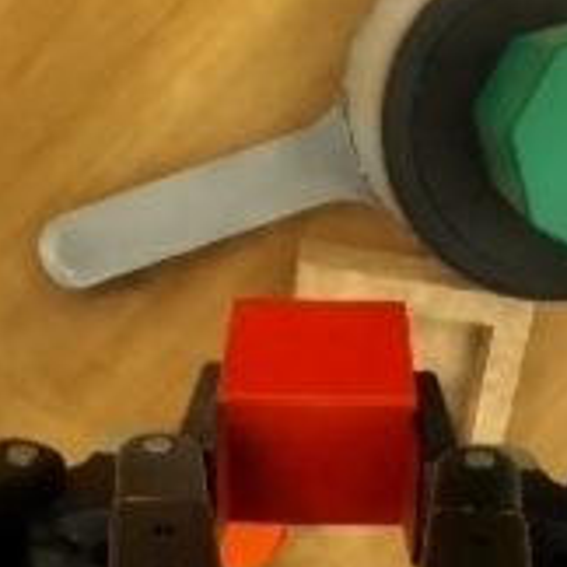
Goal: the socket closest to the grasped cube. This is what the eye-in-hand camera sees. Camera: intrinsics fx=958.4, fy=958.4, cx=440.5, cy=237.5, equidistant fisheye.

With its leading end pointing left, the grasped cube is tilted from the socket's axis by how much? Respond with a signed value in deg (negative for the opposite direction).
-2
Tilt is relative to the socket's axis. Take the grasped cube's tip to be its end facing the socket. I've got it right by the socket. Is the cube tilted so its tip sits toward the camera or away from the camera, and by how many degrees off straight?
Tip toward the camera, 13°
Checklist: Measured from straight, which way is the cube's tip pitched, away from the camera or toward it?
The tip is pitched 13° toward the camera.
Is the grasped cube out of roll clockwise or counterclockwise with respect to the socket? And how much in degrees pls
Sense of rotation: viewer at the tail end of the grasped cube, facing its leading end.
8° counterclockwise
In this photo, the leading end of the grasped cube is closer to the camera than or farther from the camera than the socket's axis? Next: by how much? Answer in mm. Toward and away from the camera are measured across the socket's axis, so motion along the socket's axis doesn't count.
23 mm closer
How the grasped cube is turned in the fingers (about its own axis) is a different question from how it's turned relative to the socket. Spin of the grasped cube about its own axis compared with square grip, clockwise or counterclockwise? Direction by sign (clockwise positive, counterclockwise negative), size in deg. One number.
-2
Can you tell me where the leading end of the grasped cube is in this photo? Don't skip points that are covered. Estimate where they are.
(319, 359)
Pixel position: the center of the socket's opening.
(404, 380)
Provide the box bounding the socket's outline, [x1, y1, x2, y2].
[315, 302, 495, 452]
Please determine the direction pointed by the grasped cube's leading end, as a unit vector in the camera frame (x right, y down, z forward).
[-0.10, -0.44, 0.89]
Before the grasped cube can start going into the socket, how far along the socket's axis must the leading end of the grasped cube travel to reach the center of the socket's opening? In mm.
41 mm
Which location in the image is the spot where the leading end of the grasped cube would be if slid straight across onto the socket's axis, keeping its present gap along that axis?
(420, 453)
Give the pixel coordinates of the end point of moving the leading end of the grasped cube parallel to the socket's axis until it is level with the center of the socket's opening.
(320, 299)
